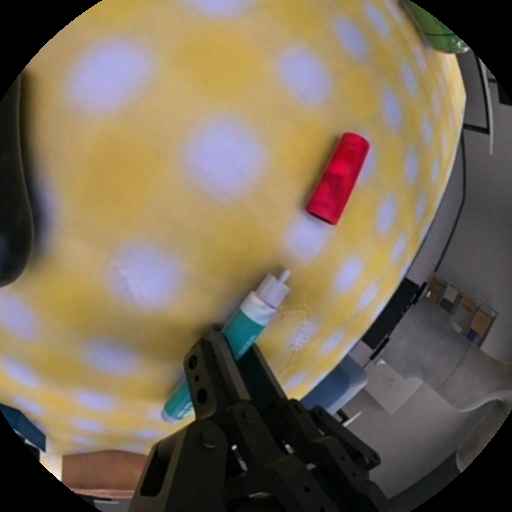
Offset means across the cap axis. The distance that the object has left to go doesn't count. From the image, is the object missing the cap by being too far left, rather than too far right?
Yes
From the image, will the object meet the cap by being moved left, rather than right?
No
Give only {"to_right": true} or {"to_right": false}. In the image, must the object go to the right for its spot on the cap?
{"to_right": true}
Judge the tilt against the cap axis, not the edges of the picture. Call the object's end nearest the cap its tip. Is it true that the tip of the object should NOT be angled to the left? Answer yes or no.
no
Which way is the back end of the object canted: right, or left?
It's canted left.
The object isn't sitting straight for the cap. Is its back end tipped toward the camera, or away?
Toward
